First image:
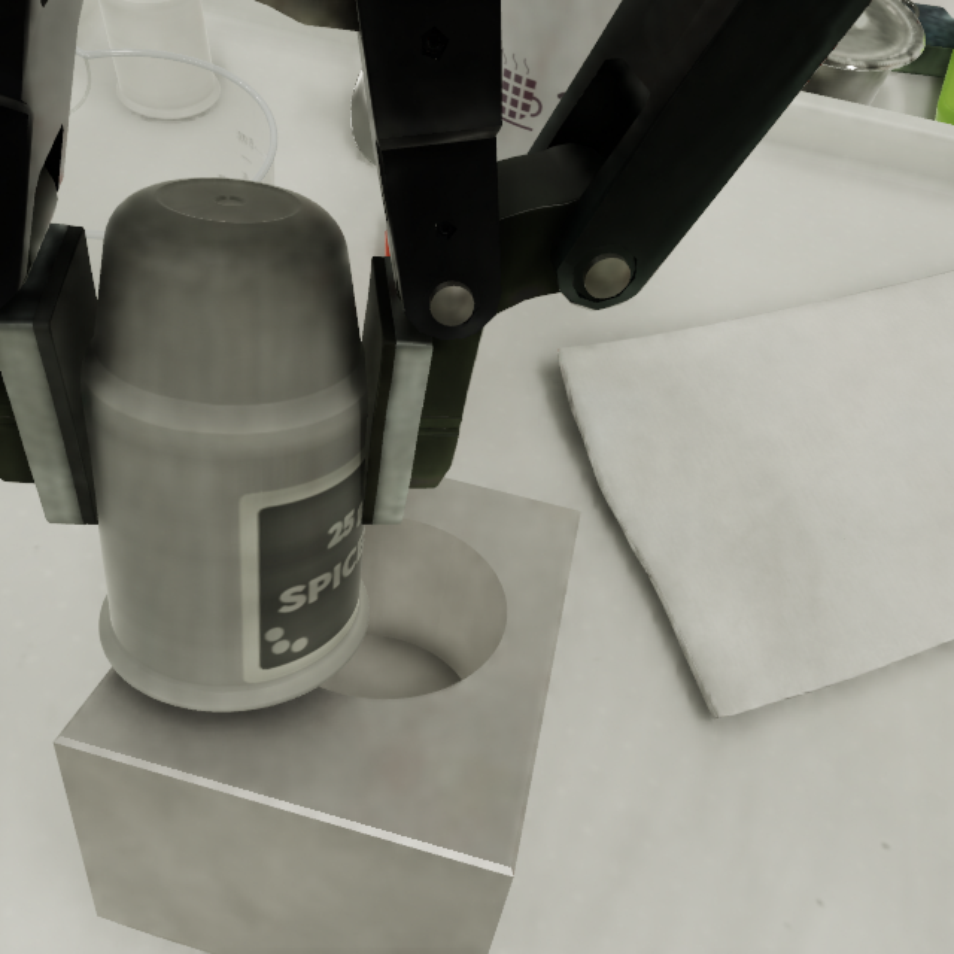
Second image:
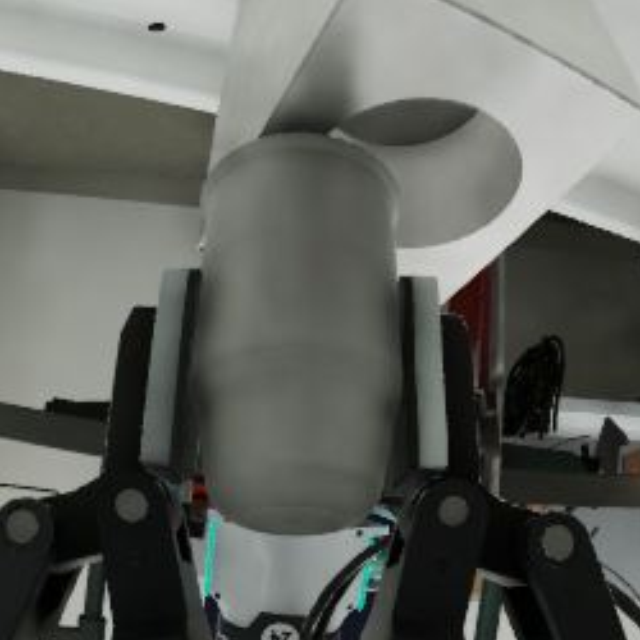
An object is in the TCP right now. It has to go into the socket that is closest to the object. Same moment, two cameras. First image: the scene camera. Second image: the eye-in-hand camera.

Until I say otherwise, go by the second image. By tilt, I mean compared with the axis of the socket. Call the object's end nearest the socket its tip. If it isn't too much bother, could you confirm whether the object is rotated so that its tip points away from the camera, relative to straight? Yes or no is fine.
Yes
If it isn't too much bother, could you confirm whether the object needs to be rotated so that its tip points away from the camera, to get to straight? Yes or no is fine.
No
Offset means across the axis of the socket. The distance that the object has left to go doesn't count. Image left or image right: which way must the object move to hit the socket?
Image right
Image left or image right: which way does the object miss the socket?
Image left
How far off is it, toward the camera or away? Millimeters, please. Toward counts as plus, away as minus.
-2.8 mm
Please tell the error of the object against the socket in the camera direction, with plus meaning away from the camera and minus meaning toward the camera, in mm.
+2.8 mm
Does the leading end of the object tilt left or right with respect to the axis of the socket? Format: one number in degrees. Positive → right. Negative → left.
-0.4
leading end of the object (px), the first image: [240, 616]
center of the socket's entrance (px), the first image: [381, 596]
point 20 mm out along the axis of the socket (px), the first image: [390, 514]
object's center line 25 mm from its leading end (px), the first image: [237, 501]
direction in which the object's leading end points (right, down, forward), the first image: [-0.14, 0.82, 0.56]
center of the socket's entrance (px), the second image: [416, 181]
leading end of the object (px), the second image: [300, 202]
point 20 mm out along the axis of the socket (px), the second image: [425, 252]
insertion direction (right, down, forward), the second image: [0.04, -0.82, 0.58]
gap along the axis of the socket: 2.2 mm
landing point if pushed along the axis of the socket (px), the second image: [300, 195]
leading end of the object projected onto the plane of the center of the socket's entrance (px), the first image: [240, 625]
